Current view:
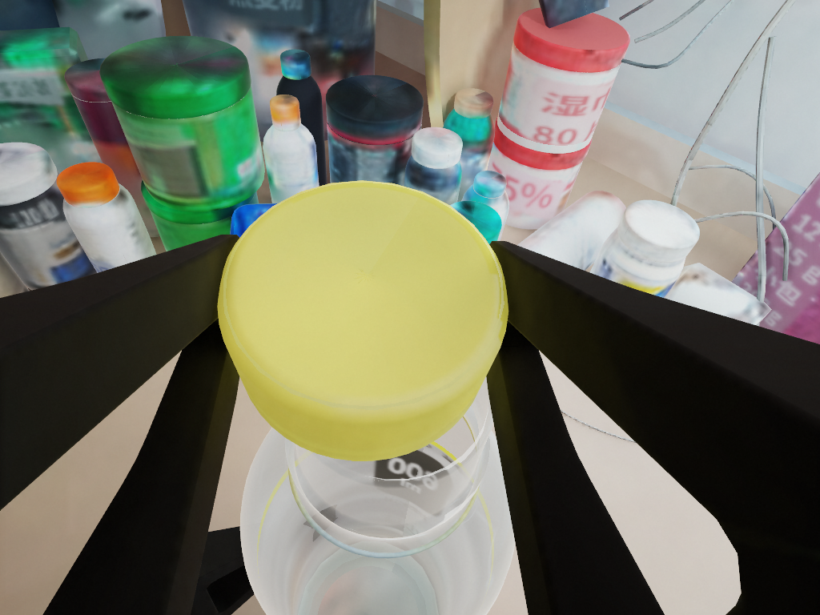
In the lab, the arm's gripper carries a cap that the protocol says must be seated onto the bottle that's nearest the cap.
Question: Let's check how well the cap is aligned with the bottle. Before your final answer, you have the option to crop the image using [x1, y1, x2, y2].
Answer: [200, 195, 620, 615]
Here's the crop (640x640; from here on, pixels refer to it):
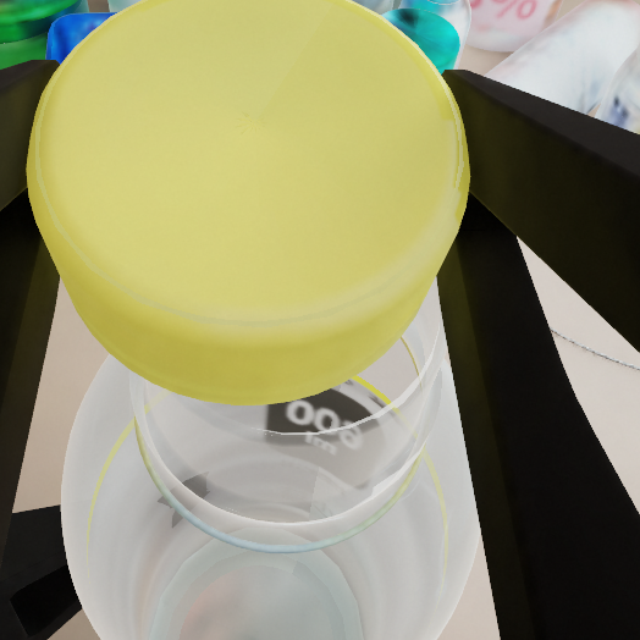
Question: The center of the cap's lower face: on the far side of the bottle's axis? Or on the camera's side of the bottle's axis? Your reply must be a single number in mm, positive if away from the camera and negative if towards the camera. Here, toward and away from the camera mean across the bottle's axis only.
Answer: 4.0
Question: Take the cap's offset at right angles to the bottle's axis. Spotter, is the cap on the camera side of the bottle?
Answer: No
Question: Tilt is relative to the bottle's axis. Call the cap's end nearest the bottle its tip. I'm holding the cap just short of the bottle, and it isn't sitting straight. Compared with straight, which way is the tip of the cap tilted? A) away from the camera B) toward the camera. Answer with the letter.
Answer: A
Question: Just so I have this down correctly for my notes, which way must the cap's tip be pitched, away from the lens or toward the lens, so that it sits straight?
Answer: Toward
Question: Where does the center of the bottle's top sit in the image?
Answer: (295,289)
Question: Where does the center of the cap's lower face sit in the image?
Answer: (252,221)
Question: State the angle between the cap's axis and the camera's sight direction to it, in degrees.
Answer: 29
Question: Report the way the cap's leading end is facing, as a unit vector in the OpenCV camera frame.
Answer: [-0.09, 0.55, 0.83]
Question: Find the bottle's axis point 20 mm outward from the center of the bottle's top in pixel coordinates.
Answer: (305,178)
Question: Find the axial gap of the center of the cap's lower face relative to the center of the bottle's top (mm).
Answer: 7.4
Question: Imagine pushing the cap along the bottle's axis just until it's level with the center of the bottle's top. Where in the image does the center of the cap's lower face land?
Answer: (251,258)
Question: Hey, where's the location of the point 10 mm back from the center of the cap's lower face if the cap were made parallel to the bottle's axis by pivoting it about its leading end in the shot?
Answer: (252,162)
